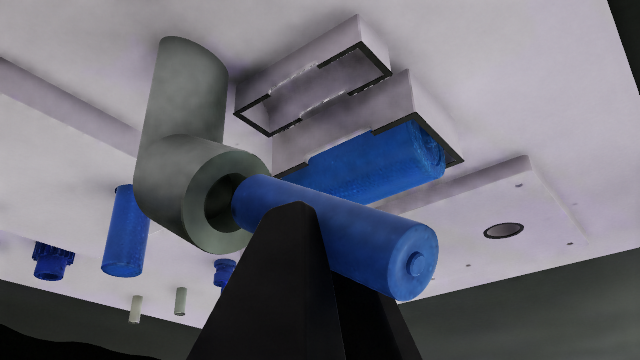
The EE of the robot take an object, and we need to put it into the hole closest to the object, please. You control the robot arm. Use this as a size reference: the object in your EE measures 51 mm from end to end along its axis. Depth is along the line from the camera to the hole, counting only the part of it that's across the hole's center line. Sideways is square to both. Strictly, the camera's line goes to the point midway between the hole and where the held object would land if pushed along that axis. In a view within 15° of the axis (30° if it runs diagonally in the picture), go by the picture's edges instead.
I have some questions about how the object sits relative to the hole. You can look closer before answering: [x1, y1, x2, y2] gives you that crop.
[120, 70, 410, 360]
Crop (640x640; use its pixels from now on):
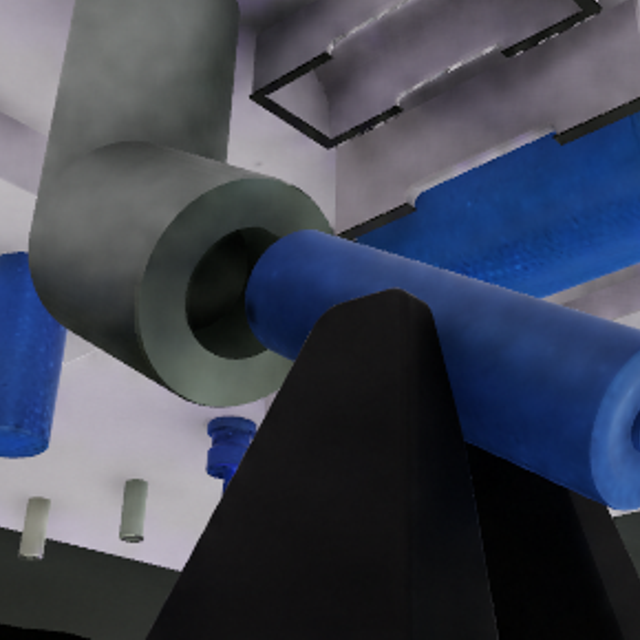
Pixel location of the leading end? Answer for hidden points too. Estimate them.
[297, 291]
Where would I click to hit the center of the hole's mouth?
[246, 293]
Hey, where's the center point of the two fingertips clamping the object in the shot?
[451, 335]
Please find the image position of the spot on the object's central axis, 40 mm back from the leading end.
[558, 389]
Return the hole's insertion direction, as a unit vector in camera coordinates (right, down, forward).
[-0.67, -0.20, 0.72]
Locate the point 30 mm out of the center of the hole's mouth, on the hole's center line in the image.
[416, 367]
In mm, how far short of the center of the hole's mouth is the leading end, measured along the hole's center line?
6 mm
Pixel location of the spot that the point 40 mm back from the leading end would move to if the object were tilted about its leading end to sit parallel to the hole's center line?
[561, 398]
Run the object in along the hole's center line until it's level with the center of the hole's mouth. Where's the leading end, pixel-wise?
[267, 279]
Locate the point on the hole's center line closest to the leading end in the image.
[276, 306]
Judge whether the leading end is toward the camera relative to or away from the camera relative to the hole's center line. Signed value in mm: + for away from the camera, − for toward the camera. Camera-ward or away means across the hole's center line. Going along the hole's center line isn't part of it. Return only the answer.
2
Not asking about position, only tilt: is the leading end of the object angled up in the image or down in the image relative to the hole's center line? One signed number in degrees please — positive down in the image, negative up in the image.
0.8
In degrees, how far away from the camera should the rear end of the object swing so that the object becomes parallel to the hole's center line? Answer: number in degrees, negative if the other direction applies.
1.3
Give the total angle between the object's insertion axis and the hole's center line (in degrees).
1.5°
